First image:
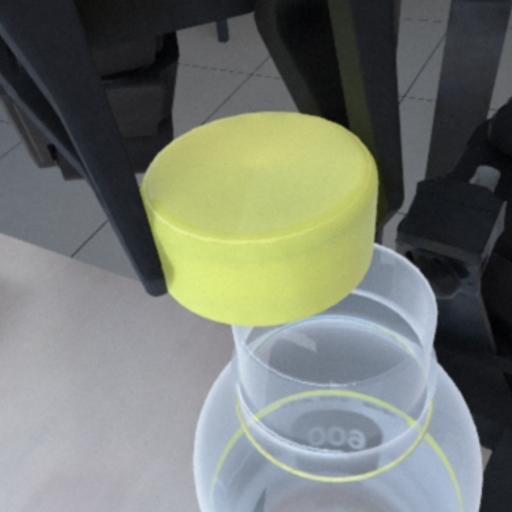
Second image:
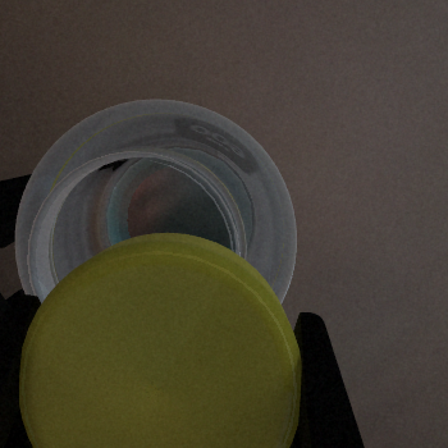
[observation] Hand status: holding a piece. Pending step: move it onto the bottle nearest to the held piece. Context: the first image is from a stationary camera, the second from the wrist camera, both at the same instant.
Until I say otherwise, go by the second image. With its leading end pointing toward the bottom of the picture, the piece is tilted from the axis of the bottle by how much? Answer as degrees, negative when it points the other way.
-2

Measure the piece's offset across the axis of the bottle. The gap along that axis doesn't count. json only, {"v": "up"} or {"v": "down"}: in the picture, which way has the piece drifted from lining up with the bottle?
{"v": "down"}

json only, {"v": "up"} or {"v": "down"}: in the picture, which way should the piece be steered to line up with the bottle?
{"v": "up"}

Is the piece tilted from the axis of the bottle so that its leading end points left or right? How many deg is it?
1° right
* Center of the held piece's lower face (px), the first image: (263, 247)
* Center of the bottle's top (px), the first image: (330, 304)
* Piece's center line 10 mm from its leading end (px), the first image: (258, 206)
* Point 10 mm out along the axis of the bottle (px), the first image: (331, 265)
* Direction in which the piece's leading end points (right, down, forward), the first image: [0.12, 0.69, 0.71]
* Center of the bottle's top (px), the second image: (133, 257)
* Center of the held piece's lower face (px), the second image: (168, 356)
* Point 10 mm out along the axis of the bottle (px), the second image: (126, 263)
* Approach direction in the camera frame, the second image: [0.03, 0.01, 1.00]
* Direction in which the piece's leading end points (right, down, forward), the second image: [0.04, -0.02, 1.00]
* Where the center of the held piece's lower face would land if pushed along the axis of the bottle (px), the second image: (169, 351)
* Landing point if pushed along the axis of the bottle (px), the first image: (264, 261)
